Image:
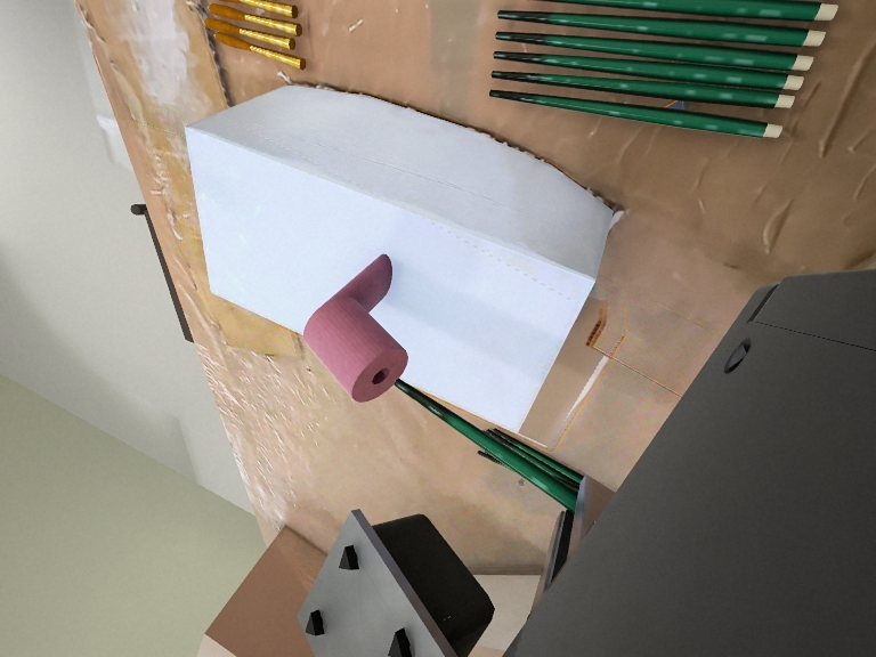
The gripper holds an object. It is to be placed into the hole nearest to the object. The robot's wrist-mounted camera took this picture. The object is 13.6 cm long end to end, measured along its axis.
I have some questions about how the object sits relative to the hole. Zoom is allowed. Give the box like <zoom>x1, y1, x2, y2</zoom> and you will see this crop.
<zoom>320, 340, 440, 460</zoom>
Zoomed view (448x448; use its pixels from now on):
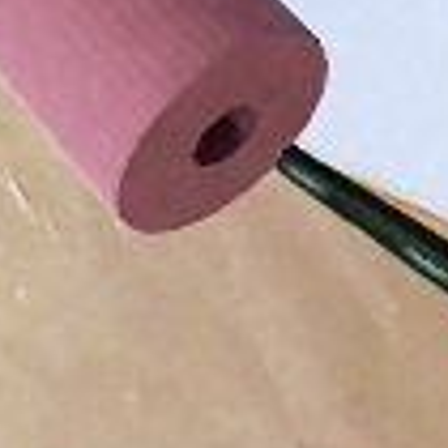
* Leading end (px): [277, 153]
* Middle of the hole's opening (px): [226, 135]
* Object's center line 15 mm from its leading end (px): [392, 230]
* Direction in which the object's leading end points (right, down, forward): [-0.82, -0.49, 0.30]
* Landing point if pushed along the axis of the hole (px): [237, 109]
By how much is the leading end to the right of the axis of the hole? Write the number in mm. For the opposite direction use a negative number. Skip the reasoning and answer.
2.7
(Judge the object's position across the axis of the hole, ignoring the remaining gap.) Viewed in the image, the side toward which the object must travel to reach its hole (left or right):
Left
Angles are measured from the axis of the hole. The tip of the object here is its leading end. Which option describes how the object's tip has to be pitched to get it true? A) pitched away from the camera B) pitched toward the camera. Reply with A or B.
A
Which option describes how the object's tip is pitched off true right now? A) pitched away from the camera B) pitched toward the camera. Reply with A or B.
B
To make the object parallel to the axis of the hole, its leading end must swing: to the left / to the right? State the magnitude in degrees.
Right, 12 degrees
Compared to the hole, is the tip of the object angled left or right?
Left.
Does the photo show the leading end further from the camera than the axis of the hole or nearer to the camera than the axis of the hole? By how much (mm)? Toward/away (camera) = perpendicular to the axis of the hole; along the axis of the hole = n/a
Nearer, 2.9 mm
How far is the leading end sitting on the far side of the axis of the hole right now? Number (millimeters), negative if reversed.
-2.9
